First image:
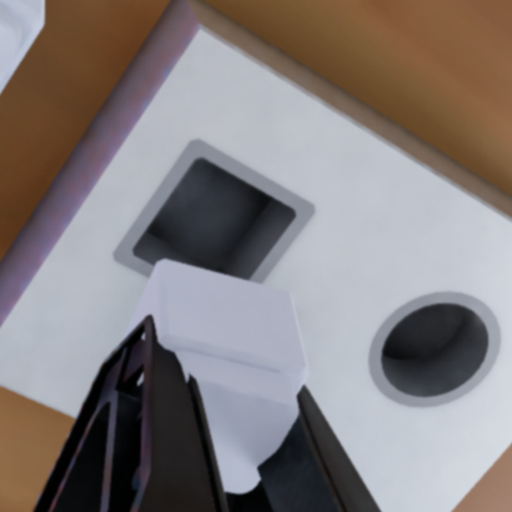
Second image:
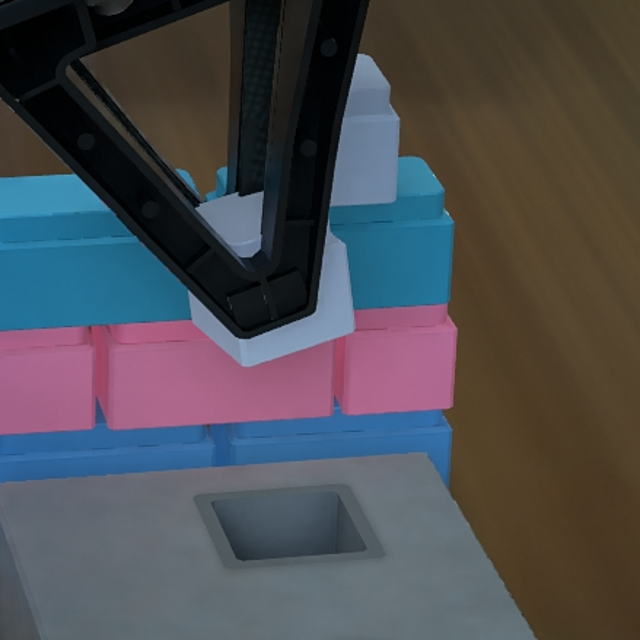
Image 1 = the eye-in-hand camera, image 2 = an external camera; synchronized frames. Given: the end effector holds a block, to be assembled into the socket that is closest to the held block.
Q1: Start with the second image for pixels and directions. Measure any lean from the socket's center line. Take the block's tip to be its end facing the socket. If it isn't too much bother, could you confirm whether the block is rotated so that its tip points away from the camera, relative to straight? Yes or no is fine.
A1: Yes

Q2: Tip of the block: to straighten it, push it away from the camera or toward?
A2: Toward

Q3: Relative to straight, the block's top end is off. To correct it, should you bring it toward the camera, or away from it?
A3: away

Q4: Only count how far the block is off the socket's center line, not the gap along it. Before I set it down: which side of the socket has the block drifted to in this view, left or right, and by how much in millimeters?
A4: Left, 3.5 millimeters

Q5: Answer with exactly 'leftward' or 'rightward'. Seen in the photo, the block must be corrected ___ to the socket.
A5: rightward

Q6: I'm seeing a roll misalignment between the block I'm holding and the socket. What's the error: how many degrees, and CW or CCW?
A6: 13° CCW

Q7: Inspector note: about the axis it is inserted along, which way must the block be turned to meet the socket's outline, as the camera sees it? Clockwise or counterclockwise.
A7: clockwise

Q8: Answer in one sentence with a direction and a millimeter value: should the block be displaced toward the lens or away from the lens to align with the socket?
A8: It should be displaced 6.3 mm toward the lens.

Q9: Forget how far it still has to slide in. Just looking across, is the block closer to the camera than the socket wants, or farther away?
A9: farther away

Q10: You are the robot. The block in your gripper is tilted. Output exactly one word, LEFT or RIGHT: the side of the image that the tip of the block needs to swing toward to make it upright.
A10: LEFT
